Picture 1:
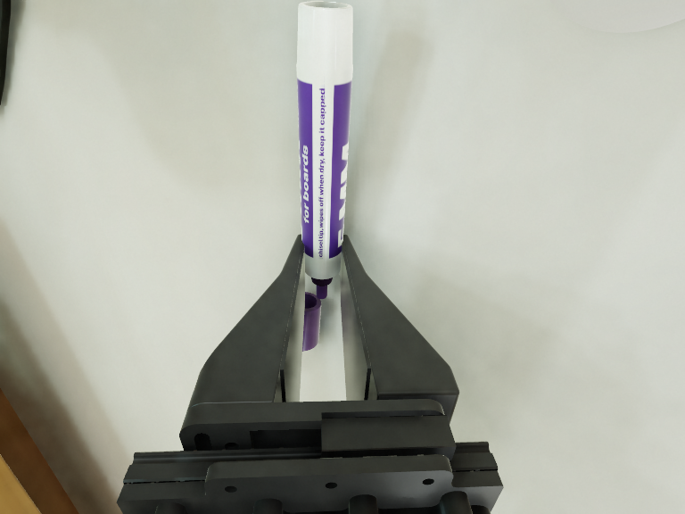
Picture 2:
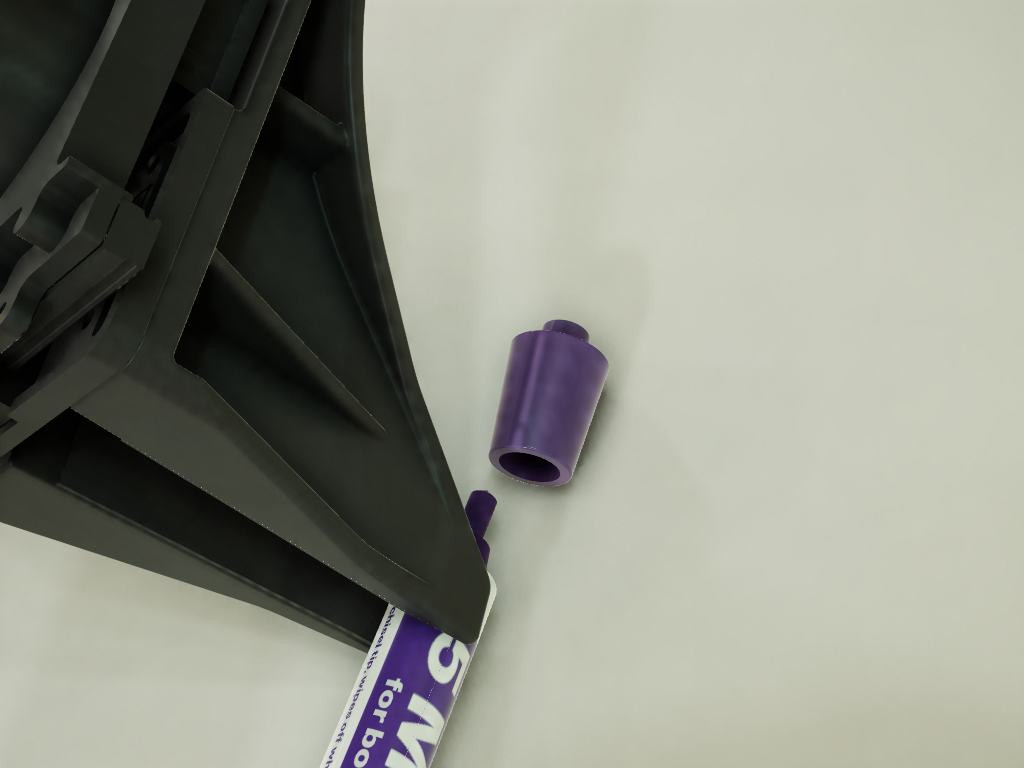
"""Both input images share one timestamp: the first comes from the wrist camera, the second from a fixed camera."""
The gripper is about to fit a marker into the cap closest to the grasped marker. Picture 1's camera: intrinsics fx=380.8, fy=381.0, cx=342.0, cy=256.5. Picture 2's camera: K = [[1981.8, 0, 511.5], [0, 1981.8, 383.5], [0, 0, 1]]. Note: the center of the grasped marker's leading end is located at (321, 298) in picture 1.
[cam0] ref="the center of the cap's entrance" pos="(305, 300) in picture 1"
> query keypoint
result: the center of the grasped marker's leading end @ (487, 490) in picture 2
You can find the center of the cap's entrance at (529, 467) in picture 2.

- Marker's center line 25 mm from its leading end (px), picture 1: (322, 256)
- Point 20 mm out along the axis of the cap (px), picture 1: (310, 264)
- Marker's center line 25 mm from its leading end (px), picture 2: (441, 604)
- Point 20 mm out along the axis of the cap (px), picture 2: (501, 569)
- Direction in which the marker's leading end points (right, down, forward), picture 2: [0.31, -0.74, 0.60]
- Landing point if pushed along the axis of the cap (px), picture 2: (493, 468)
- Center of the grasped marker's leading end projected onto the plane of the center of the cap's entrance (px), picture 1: (320, 306)
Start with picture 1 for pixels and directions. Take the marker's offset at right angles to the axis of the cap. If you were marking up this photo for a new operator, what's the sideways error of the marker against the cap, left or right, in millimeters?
Right, 7.3 mm
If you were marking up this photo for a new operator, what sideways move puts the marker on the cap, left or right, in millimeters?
Left, 7.3 mm
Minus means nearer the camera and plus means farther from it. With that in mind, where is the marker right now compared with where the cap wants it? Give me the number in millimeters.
-2.4 mm
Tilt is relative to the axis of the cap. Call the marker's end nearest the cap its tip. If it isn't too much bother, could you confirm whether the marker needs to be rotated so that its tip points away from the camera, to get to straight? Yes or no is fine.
No
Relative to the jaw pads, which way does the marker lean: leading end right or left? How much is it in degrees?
0°
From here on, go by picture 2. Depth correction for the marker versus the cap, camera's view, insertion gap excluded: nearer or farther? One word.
nearer
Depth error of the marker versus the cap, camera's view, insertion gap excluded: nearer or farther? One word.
farther
